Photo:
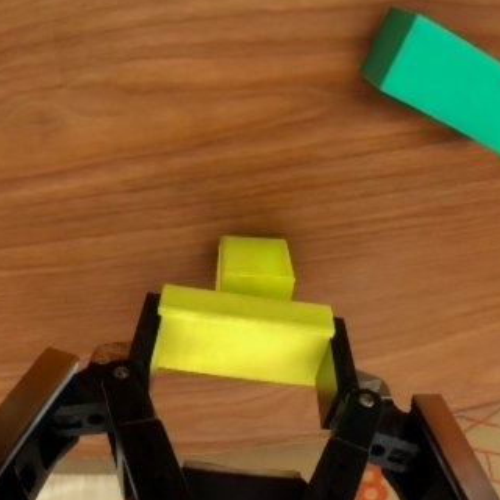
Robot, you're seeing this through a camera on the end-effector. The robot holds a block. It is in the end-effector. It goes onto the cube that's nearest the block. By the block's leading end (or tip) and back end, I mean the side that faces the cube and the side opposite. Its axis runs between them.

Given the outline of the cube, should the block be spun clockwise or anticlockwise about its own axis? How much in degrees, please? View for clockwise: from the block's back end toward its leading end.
Anticlockwise, 4°

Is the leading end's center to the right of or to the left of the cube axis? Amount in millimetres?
Left, 5 mm

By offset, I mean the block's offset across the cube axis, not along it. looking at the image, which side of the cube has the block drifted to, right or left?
left

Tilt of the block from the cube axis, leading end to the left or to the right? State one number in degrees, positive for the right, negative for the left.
+4

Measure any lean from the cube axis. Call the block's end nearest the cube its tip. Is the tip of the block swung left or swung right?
It's swung right.

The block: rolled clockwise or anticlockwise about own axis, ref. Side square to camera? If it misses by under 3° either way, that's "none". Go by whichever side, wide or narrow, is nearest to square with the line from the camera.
Clockwise

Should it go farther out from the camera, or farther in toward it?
Farther out from the camera, 3 mm.

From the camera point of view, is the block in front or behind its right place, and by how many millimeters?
In front, 3 mm
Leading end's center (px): [242, 323]
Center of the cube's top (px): [254, 306]
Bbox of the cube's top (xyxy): [215, 274, 296, 334]
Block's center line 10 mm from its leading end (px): [241, 342]
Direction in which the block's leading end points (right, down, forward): [0.03, -0.48, 0.88]
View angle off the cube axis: 38°
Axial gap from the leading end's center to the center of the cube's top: 14 mm
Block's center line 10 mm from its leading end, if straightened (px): [243, 341]
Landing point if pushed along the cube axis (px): [241, 300]
